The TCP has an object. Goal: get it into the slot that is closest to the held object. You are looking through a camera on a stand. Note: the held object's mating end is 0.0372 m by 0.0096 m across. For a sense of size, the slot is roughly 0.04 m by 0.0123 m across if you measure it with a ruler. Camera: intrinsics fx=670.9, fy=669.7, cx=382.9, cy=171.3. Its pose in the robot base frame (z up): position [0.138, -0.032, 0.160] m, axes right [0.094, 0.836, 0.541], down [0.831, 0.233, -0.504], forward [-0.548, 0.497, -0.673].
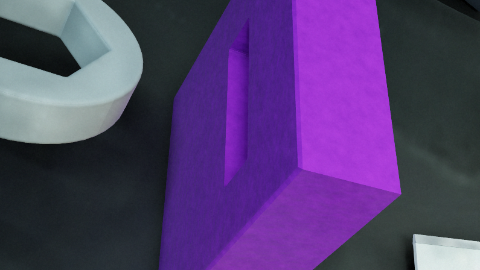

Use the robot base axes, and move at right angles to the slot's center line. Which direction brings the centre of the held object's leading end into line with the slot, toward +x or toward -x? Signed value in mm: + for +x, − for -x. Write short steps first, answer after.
Move toward the bottom of the picture ≈ -2.5 mm, along [0.75, 0.01, -0.66]
Move away from the viewer ≈ 14.1 mm, along [-0.66, -0.01, -0.75]
x: -2.5 × 0.75 + 14.1 × -0.66 = -11.2 mm
So: -11.2
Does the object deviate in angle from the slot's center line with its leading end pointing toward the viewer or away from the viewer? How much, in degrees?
3° away
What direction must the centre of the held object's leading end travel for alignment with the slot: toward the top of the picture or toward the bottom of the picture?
Up
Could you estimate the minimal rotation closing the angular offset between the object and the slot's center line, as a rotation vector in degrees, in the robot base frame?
[4, 0, 0]
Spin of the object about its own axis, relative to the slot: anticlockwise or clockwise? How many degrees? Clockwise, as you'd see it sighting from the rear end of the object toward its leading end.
14° anticlockwise
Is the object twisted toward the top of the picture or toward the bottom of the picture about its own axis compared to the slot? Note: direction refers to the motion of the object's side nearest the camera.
Up
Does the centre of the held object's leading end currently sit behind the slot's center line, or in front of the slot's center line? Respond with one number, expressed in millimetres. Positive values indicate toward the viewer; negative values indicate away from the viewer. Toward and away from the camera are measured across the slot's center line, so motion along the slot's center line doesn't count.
14.1
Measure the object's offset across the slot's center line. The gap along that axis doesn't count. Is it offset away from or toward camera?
Toward
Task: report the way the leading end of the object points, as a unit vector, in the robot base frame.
[-0.01, 1.00, -0.07]
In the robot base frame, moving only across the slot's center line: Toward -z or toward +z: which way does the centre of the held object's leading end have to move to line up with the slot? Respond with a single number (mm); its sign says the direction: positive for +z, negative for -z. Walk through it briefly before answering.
Move toward the bottom of the picture ≈ -2.5 mm, along [0.75, 0.01, -0.66]
Move away from the viewer ≈ 14.1 mm, along [-0.66, -0.01, -0.75]
z: -2.5 × -0.66 + 14.1 × -0.75 = -8.9 mm
So: -8.9
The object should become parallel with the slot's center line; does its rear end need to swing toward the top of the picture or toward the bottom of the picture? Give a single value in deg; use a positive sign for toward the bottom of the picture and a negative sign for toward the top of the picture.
3
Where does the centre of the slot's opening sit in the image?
(237, 98)
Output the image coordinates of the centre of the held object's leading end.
(134, 81)
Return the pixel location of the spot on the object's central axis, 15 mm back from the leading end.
(48, 52)
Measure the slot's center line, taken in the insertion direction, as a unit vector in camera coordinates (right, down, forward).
[0.83, 0.23, 0.50]
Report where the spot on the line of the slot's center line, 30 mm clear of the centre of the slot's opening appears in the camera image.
(94, 56)
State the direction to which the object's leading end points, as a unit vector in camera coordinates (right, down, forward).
[0.80, 0.26, 0.55]
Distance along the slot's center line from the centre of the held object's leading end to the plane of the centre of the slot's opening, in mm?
23.7 mm
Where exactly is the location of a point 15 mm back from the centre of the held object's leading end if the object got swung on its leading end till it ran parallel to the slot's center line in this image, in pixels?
(46, 56)
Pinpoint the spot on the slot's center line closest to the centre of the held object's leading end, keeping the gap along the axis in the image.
(127, 66)
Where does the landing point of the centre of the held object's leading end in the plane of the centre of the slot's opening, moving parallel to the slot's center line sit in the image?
(253, 115)
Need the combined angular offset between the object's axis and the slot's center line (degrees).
4
